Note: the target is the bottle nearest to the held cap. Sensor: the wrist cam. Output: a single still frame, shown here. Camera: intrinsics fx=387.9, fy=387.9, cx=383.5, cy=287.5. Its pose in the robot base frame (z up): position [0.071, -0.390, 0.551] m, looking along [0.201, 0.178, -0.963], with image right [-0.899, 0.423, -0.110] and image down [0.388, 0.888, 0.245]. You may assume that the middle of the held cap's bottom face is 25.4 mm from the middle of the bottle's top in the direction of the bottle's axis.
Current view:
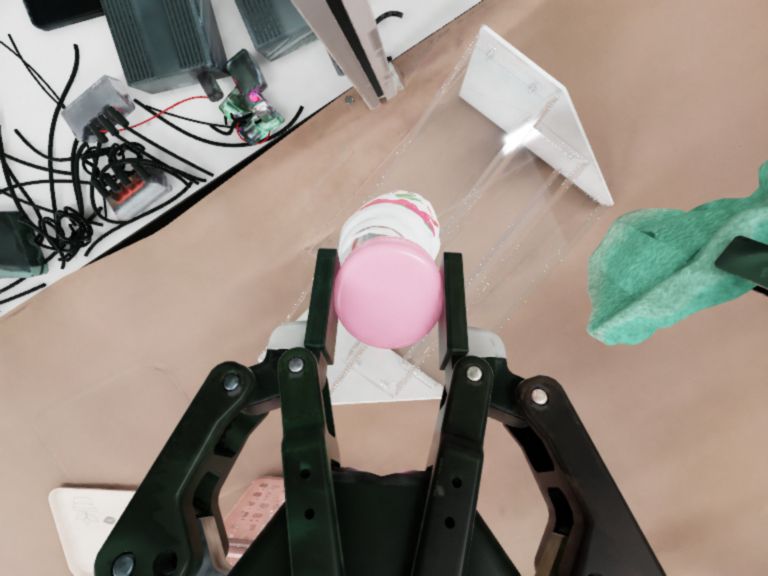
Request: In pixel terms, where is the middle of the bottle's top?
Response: (374, 267)

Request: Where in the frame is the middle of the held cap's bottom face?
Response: (389, 287)

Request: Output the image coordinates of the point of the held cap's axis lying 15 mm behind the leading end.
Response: (388, 298)

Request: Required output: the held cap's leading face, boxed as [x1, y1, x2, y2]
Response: [338, 235, 440, 334]

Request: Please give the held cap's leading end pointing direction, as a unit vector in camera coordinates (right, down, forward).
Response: [0.03, -0.26, 0.97]

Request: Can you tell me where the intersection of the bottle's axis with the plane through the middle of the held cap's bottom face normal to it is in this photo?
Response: (365, 280)

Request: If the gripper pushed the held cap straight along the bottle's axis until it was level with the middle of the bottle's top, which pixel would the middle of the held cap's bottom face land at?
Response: (394, 273)

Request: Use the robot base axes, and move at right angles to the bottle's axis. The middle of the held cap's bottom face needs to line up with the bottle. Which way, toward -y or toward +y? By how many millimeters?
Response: -y, 6.2 mm

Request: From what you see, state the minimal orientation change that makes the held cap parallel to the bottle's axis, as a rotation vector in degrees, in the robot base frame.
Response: [3, 4, 0]

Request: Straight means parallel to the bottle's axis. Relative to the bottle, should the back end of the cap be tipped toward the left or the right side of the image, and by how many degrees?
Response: Toward the left side, 4 degrees

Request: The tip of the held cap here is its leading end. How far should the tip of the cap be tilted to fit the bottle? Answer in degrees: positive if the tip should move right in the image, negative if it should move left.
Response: +4°

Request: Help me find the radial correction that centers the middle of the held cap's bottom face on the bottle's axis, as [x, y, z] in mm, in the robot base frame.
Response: [7.2, -6.2, 0.0]

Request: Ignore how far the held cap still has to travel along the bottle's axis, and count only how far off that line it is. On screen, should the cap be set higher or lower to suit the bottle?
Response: higher

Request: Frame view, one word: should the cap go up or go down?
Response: up
